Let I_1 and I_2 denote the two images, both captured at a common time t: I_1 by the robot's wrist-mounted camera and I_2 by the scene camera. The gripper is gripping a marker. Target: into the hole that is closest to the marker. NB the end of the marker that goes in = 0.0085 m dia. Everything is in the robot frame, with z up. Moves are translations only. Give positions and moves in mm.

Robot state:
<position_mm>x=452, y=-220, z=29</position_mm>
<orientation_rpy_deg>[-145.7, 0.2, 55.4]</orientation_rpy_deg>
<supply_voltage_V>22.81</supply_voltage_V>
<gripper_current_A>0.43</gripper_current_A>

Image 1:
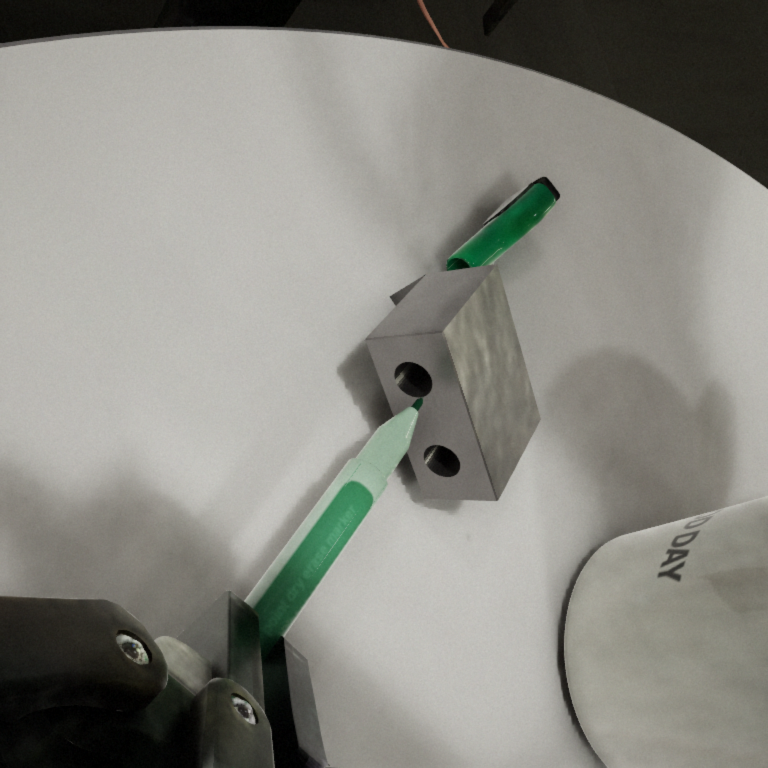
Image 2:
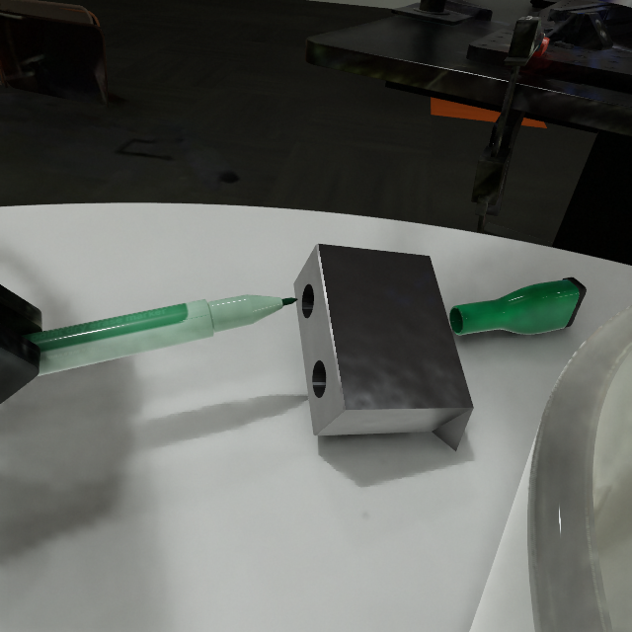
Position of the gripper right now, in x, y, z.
x=452, y=-220, z=29
